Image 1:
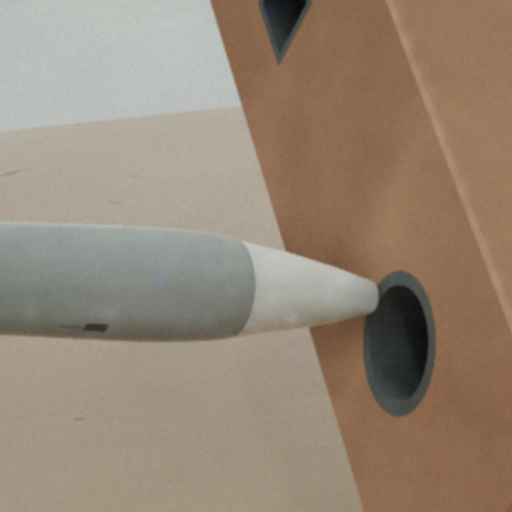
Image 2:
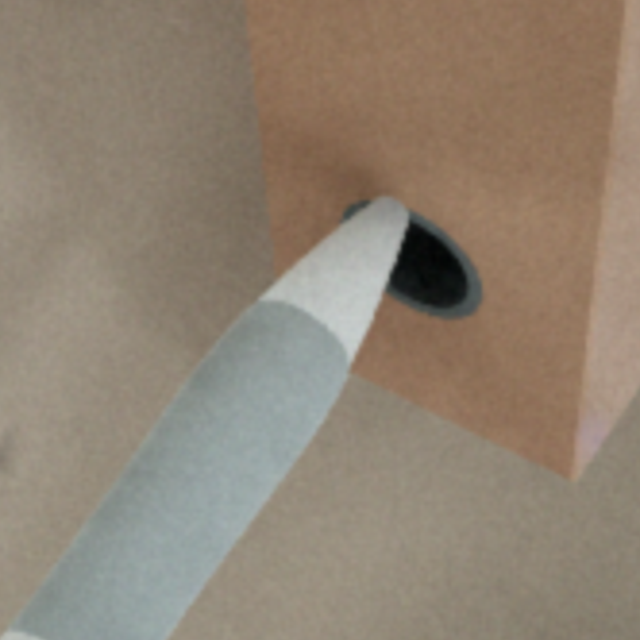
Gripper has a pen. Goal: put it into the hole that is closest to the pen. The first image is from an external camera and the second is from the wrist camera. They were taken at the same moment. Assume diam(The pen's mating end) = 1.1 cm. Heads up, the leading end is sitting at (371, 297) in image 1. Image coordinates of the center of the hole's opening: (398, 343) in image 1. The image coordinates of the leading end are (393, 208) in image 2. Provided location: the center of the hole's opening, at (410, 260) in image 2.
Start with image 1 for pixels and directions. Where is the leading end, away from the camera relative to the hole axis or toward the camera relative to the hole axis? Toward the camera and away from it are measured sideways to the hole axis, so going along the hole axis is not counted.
Away

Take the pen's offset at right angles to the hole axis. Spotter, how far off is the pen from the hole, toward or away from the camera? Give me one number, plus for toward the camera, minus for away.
-5.2 mm

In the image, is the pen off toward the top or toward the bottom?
Top

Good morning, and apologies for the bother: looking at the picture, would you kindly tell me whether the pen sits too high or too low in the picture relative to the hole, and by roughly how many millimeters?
Too high, by 4.6 mm

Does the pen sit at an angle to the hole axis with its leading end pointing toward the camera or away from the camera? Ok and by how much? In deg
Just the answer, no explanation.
Away, 1°

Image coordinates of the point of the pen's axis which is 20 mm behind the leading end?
(191, 287)

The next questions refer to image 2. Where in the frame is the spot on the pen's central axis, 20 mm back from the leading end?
(271, 378)

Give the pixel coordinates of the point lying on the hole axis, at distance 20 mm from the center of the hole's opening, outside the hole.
(287, 425)

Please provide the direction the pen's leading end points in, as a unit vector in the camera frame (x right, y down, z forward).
[0.56, -0.74, 0.37]

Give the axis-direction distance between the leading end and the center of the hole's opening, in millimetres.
0.3 mm

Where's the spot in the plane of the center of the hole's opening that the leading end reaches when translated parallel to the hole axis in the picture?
(394, 206)

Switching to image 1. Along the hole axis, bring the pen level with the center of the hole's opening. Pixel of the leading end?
(373, 297)
